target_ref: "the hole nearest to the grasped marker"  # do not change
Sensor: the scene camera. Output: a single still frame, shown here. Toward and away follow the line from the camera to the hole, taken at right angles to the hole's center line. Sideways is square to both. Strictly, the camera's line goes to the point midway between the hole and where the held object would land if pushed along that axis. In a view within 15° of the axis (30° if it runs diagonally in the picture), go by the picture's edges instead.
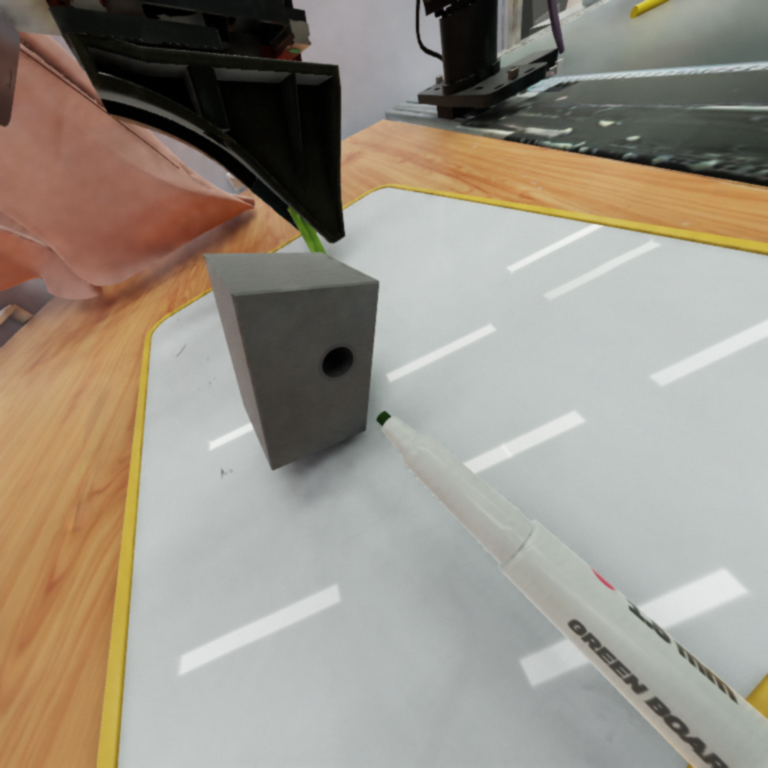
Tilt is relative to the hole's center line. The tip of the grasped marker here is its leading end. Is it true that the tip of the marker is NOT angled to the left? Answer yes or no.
no
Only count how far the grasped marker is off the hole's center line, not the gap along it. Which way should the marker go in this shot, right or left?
It should go right.
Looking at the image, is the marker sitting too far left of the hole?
Yes
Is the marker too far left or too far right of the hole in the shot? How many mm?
Left, 1.7 mm
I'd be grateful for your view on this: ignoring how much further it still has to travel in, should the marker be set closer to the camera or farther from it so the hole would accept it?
farther
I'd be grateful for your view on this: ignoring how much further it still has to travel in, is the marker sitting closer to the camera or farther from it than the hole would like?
closer
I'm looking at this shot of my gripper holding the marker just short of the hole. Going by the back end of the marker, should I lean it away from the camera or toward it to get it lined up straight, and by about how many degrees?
Toward the camera, 11°
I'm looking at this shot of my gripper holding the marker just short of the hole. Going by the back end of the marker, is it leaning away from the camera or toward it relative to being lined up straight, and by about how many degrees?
Away from the camera, 11°
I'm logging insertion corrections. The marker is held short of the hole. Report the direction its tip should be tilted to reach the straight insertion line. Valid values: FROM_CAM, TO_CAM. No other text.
FROM_CAM
